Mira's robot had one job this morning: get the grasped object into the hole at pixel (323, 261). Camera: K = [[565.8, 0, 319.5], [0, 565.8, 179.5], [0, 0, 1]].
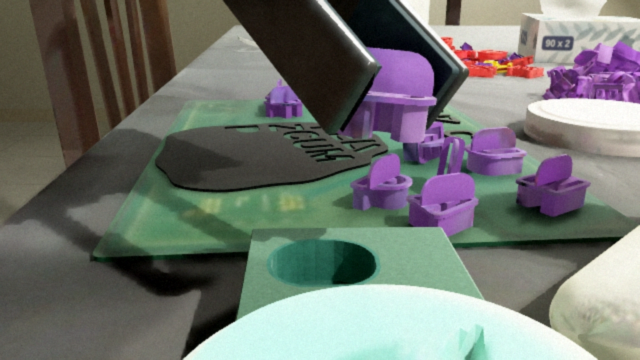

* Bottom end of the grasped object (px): x=377, y=133
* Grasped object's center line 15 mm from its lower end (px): x=384, y=79
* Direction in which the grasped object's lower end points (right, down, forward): [-0.09, 0.97, 0.24]
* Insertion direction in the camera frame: [-0.01, 0.95, 0.33]
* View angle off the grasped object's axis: 81°
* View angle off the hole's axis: 63°
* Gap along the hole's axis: 35 mm
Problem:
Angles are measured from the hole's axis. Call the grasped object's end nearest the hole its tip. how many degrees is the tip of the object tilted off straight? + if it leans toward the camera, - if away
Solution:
+5°
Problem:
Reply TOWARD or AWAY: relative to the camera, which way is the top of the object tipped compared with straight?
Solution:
AWAY
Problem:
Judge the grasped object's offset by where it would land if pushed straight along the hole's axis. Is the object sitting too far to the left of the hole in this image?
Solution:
No
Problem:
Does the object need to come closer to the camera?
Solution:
Yes.
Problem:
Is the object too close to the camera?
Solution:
No.
